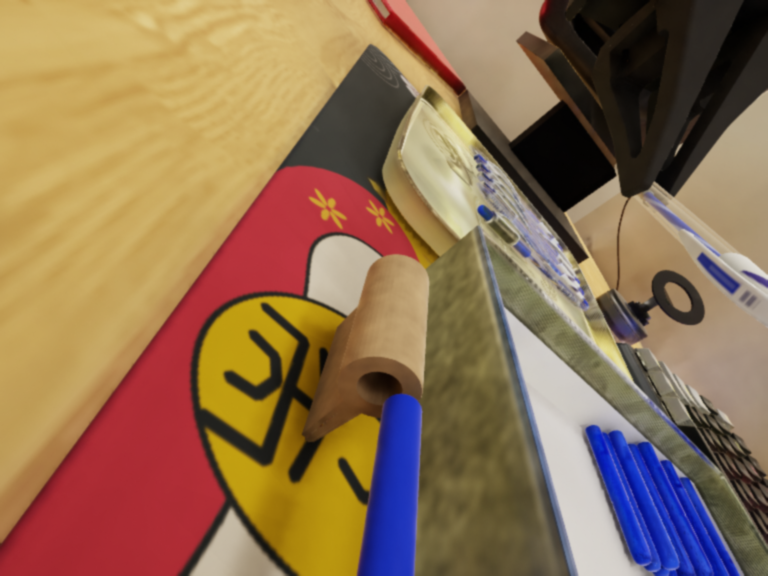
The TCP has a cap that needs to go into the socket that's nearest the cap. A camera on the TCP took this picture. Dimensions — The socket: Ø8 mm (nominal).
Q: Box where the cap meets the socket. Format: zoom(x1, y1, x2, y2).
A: zoom(240, 246, 570, 576)
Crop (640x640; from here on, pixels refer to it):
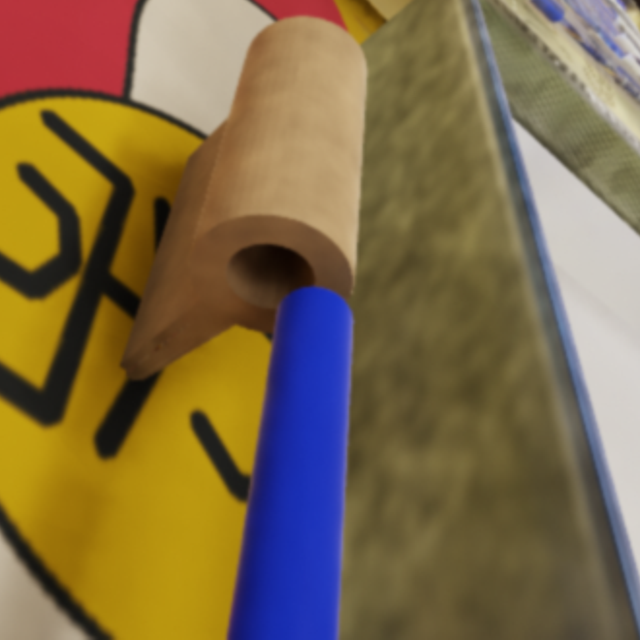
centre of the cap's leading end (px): (314, 313)
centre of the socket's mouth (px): (270, 277)
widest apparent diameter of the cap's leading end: 76 px
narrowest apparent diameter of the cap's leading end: 56 px
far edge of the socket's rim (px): (266, 308)
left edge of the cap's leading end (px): (276, 307)
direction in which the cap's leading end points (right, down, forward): [0.11, -0.48, 0.87]
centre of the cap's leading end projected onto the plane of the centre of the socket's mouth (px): (318, 283)
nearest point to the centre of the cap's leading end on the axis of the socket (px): (265, 307)
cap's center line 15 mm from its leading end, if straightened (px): (297, 473)

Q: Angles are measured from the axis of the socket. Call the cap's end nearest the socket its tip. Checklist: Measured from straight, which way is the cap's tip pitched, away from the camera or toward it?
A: The tip is pitched 4° away from the camera.

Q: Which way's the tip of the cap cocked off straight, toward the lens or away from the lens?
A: Away
